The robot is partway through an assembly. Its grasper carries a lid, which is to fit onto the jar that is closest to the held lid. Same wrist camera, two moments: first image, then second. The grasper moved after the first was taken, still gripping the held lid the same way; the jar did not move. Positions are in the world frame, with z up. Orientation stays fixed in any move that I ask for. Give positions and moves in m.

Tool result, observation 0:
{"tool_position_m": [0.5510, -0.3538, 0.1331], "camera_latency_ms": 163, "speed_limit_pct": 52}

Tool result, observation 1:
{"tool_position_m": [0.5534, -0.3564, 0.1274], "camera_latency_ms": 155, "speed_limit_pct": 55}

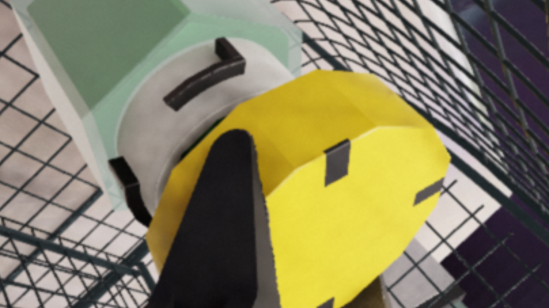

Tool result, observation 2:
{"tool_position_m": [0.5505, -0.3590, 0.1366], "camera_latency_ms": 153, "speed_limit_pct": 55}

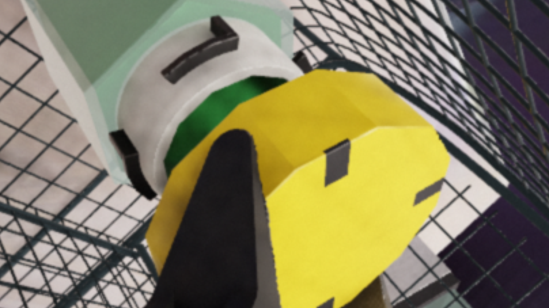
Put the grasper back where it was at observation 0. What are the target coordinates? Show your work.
Now at [0.5505, -0.3590, 0.1366]
Move by [0.0005, 0.0052, -0.0035]
x: 0.5505 + 0.0005 = 0.5510
y: -0.3590 + 0.0052 = -0.3538
z: 0.1366 - 0.0035 = 0.1331
=> [0.5510, -0.3538, 0.1331]
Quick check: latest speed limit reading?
55%
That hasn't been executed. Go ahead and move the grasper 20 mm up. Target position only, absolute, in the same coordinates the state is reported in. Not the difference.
[0.5505, -0.3590, 0.1566]
